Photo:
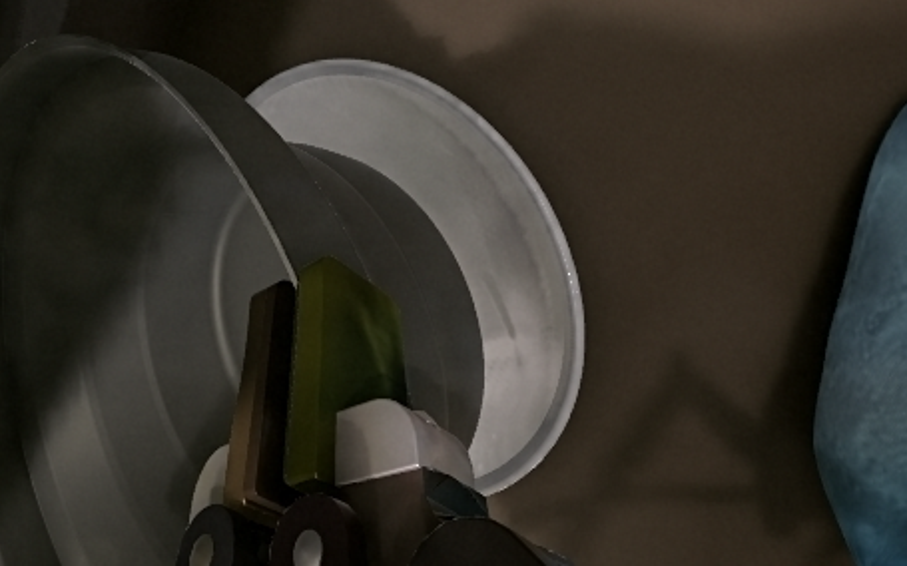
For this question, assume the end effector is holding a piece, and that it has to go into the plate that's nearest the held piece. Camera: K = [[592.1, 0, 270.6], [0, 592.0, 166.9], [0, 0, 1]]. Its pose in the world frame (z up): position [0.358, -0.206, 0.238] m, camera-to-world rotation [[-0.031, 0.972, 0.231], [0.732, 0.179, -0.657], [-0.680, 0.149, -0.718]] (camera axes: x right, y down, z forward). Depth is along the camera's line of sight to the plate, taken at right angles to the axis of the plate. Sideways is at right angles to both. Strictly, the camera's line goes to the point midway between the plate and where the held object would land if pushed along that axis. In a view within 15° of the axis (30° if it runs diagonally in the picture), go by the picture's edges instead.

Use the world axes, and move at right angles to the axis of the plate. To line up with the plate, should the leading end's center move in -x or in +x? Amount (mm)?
6.2 mm -x
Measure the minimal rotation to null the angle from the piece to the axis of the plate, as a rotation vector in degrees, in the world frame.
[-3, 4, 0]
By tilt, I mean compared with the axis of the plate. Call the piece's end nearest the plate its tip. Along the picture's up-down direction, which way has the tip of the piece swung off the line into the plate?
Downward
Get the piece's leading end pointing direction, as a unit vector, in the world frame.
[0.07, 0.05, -1.00]
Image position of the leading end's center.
[325, 321]
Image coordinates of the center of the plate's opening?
[342, 285]
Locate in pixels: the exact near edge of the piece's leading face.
[455, 257]
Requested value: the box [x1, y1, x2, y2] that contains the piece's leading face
[220, 158, 482, 494]
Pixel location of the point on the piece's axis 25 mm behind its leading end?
[284, 337]
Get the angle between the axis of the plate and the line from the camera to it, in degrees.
41
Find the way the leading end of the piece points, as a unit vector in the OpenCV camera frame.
[0.71, -0.07, 0.70]
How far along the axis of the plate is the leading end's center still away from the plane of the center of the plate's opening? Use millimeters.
23.8 mm
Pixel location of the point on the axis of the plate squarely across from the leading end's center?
[309, 301]
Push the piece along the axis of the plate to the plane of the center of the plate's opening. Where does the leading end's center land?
[357, 304]
